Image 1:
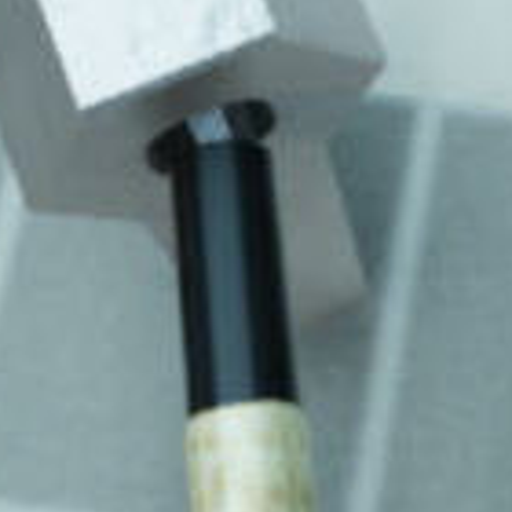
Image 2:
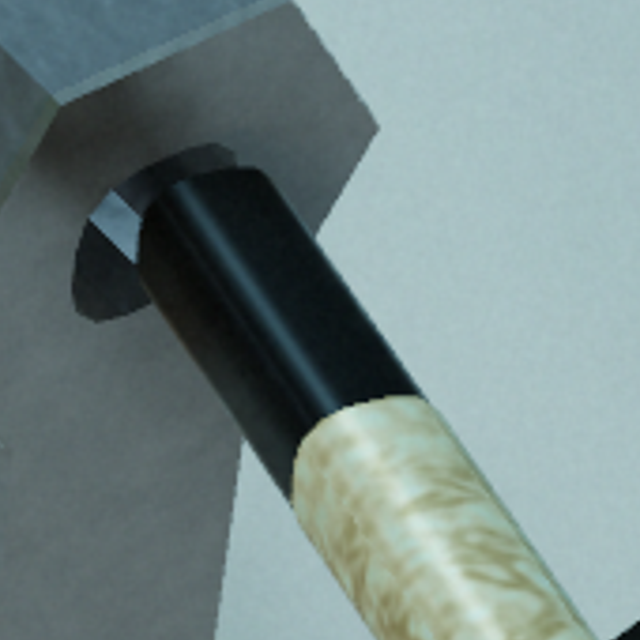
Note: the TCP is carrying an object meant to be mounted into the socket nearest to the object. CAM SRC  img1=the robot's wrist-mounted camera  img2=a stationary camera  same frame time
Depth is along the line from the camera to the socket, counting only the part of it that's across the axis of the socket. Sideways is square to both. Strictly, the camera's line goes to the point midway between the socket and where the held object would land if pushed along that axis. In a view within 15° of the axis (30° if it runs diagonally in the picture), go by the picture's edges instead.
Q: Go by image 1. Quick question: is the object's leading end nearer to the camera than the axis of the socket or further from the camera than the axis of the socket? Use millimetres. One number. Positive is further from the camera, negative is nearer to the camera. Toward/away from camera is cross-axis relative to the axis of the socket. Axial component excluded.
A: -2.8
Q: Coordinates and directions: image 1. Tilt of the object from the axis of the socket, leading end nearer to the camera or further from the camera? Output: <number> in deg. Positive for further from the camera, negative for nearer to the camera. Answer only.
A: 6.6
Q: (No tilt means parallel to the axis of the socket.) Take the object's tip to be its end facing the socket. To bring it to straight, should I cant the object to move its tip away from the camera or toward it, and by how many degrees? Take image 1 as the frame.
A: Tip toward the camera, 6.6°
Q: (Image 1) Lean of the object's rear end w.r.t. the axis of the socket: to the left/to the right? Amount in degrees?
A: 14.6° left
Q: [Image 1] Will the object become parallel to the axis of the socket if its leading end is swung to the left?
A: Yes
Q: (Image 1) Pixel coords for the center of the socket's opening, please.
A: (211, 137)
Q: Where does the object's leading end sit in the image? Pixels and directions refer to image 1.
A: (222, 159)
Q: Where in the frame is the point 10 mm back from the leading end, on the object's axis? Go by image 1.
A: (235, 293)
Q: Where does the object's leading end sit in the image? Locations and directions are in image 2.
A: (202, 224)
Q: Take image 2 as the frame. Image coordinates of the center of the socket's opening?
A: (155, 232)
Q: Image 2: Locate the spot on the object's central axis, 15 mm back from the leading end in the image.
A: (331, 413)
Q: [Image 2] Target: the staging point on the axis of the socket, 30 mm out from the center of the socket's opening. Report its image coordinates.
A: (553, 623)
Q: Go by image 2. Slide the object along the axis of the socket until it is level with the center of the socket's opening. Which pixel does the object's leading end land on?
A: (165, 188)
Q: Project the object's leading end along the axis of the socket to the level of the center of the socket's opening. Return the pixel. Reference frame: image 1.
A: (208, 123)
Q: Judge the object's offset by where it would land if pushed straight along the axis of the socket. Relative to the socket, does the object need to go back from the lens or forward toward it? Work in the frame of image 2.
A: Back from the lens, 2.1 mm.
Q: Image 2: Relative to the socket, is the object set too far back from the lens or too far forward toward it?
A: Too far forward toward the lens, 2.1 mm.
